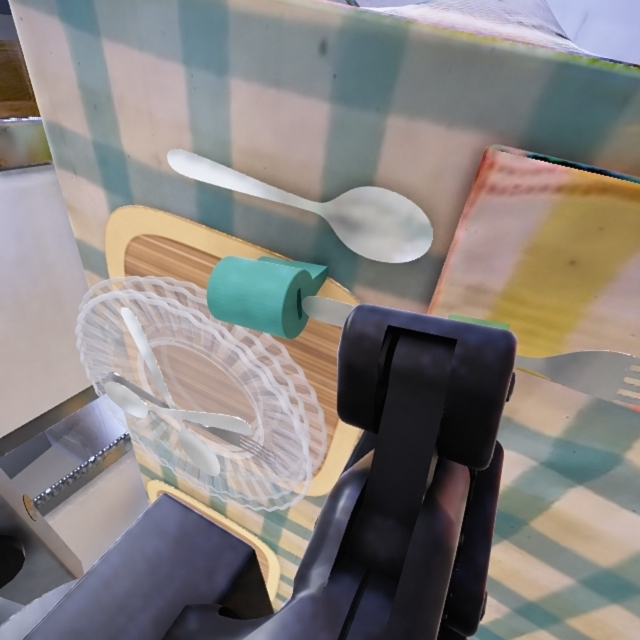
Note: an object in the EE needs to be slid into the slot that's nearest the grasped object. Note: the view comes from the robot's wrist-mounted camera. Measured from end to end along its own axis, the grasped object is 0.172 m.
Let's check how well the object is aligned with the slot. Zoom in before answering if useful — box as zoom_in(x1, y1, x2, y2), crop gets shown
zoom_in(280, 250, 380, 350)
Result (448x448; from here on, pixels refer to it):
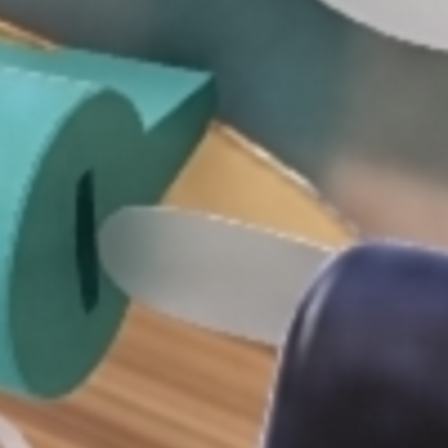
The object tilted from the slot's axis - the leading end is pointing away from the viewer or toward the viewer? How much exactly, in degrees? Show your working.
Leading end at (99, 247)
20 mm back along its center line: (249, 282)
If it were straight, that would be at (256, 283)
The difference has a component of 5.8 px toward the viewer
At about 2.71 px/mm, that's 5.8 / 2.71 = 2.1 mm
Its rear end leans asin(2.1 / 20) = 6° that way, so its leading end points away from the viewer
So: away, 6°
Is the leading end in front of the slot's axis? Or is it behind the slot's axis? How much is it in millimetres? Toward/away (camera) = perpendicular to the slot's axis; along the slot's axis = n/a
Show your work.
Leading end at (99, 247), slot at (86, 246)
Gap along the axis ≈ 3.0 mm
Pushed straight in, it lands at (76, 242)
Its miss has a component of 10.0 px toward the viewer
Scale that way ≈ 3.41 px/mm
Offset = 10.0 / 3.41 = 2.9 mm
So: in front, 2.9 mm
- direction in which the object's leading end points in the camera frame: [-0.87, -0.21, 0.44]
